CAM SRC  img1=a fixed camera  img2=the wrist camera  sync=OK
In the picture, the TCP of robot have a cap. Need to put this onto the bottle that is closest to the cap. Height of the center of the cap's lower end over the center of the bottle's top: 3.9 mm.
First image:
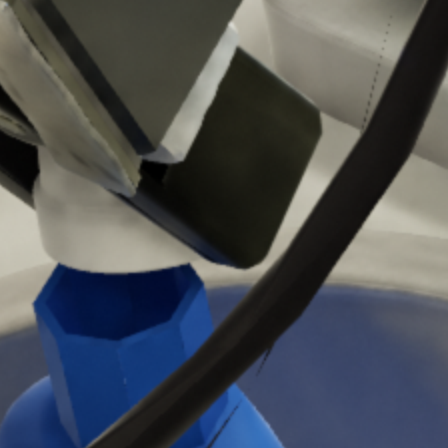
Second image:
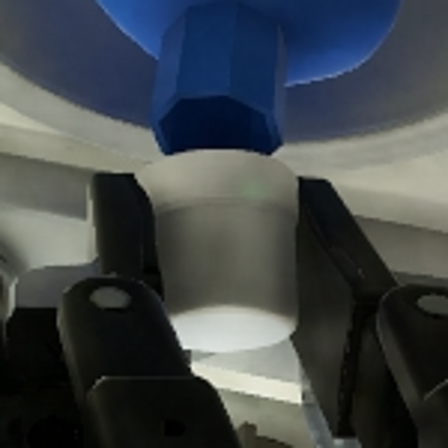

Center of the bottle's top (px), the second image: (214, 133)
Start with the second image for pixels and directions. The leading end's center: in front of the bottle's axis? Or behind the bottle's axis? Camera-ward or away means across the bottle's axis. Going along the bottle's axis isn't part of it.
Behind
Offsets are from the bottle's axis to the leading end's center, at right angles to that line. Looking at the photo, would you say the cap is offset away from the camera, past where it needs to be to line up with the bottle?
Yes
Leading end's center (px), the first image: (148, 229)
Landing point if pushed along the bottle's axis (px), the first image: (154, 255)
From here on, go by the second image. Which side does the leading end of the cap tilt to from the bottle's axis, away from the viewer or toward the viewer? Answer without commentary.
Toward
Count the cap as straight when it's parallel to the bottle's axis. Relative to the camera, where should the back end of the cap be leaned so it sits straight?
Toward the camera
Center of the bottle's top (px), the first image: (118, 293)
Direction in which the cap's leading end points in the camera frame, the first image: [0.11, 0.89, 0.44]
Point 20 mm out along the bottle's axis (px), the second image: (203, 242)
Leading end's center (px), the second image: (212, 184)
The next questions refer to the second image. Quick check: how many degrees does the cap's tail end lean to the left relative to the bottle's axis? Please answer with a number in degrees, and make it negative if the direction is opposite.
-9
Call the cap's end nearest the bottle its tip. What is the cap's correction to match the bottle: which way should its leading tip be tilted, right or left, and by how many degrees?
Right, 9 degrees
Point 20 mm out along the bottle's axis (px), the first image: (86, 161)
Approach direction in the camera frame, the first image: [0.13, 0.73, 0.67]
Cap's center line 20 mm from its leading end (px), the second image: (220, 312)
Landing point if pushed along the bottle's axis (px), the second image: (214, 164)
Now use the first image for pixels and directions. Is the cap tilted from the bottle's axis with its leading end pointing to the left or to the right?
Left
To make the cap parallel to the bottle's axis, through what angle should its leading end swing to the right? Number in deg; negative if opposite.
4
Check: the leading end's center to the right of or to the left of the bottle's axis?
Right
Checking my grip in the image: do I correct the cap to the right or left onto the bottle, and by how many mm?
Left, 5 mm
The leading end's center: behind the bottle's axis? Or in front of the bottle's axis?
Behind
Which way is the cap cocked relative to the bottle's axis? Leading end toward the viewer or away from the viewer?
Toward
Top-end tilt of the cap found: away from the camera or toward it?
The top end is tilted 15° away from the camera.
